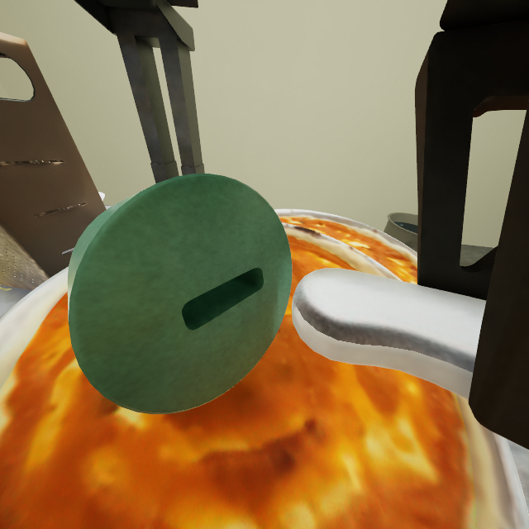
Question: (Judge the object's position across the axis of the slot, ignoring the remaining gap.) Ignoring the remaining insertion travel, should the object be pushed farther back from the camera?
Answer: No.

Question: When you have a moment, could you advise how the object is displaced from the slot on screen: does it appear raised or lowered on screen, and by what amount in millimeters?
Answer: Raised, 10 mm

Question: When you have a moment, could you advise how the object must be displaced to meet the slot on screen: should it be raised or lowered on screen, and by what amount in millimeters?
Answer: Lowered, 10 mm

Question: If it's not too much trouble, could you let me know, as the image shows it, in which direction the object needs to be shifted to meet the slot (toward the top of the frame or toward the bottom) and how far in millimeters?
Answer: Toward the bottom of the frame, 10 mm

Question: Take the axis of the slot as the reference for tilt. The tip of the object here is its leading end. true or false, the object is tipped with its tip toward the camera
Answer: true

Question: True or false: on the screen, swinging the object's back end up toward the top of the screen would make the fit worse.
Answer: False

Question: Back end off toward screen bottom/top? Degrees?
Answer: Toward screen bottom, 2°

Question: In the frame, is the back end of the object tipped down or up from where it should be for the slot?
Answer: down
